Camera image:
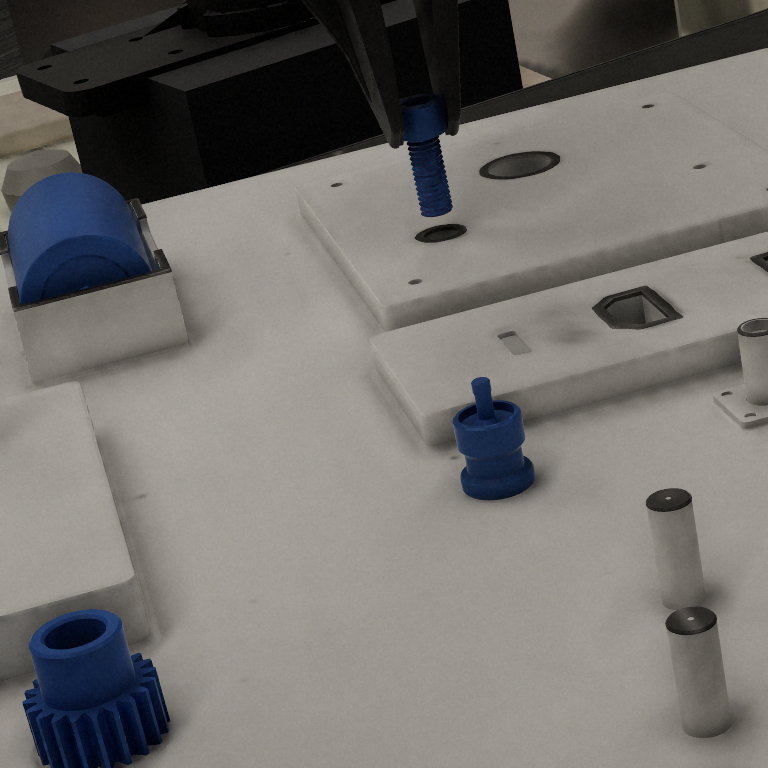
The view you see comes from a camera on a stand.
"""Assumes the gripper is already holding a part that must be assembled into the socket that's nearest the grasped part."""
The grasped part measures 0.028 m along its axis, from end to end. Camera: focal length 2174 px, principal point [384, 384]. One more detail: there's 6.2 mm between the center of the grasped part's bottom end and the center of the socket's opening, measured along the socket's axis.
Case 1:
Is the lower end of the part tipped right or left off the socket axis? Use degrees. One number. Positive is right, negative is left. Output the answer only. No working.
-1
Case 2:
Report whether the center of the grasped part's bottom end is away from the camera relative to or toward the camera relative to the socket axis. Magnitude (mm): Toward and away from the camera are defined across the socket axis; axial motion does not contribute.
Toward, 1.7 mm
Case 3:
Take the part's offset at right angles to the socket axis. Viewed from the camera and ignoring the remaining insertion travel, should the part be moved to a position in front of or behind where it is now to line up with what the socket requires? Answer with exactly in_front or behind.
behind
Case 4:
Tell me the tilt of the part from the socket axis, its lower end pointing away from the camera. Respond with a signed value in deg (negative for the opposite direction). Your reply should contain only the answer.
1
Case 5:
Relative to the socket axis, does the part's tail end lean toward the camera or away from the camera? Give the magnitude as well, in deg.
Toward, 1 degree
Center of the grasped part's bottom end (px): [437, 211]
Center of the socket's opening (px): [441, 233]
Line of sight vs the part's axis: 71 degrees
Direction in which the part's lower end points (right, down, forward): [0.17, 0.90, 0.40]
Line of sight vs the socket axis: 71 degrees
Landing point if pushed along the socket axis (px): [441, 235]
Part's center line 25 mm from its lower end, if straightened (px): [418, 115]
